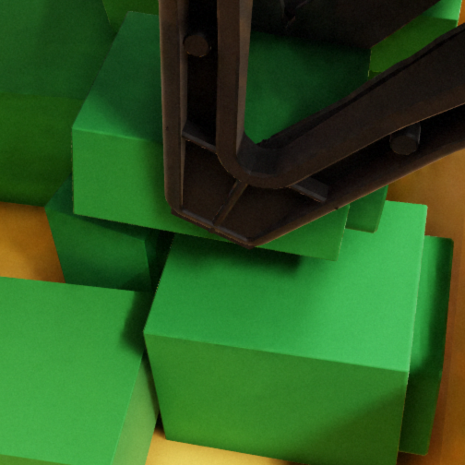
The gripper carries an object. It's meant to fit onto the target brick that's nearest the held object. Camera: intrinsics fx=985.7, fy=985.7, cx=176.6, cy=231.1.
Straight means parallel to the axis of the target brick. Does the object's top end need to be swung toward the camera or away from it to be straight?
The top end needs to be swung toward the camera.

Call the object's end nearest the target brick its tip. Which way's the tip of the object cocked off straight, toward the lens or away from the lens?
Toward

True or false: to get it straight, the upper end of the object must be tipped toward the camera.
True

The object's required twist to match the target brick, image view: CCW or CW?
CW

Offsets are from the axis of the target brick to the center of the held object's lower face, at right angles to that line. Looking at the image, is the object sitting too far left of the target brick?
Yes

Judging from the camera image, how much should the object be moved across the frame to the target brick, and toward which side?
9.6 mm toward the right

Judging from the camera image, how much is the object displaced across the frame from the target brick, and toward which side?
9.6 mm toward the left

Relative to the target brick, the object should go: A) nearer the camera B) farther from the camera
A

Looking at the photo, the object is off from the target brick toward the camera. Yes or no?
No

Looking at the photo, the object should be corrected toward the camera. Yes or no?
Yes

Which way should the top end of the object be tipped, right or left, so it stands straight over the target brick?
It should be tipped left.

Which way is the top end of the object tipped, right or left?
It's tipped right.

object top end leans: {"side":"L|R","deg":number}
{"side":"R","deg":9}
